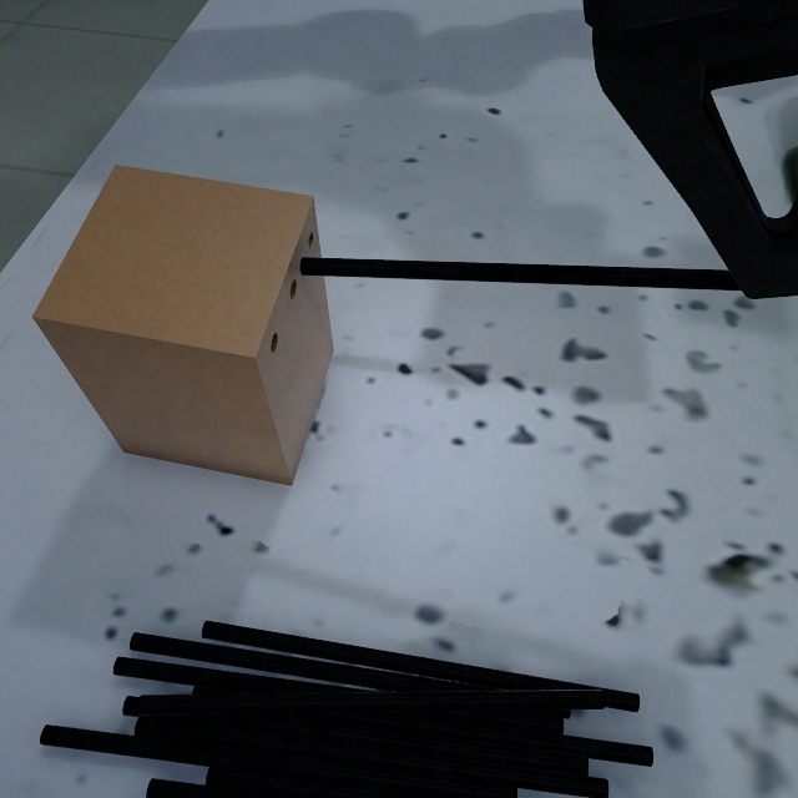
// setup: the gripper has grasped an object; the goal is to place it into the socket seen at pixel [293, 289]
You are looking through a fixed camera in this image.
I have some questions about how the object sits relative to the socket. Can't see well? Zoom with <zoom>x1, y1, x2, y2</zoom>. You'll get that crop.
<zoom>270, 190, 430, 350</zoom>
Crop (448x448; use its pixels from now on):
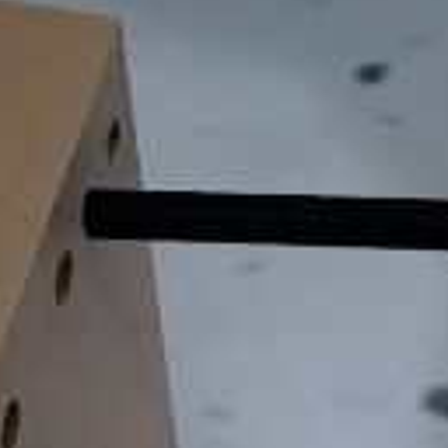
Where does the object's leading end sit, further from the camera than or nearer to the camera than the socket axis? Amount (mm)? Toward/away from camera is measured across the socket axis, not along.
Nearer, 2 mm
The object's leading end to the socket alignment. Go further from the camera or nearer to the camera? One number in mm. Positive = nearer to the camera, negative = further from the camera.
-2
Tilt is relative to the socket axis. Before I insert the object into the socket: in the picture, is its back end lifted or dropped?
Lifted
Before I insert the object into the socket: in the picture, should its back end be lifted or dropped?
Dropped
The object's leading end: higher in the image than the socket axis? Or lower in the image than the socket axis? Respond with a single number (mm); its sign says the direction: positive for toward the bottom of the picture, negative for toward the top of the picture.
-7
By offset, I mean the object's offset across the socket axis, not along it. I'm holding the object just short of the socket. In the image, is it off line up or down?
up
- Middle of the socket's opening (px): (63, 278)
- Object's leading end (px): (90, 213)
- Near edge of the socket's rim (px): (56, 278)
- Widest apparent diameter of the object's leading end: 51 px
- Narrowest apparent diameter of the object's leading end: 17 px
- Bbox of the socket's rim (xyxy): [55, 250, 72, 307]
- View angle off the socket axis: 75.1 degrees
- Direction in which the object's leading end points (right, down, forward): [-0.98, -0.07, 0.21]
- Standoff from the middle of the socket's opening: 2 mm
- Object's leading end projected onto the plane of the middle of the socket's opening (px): (69, 210)
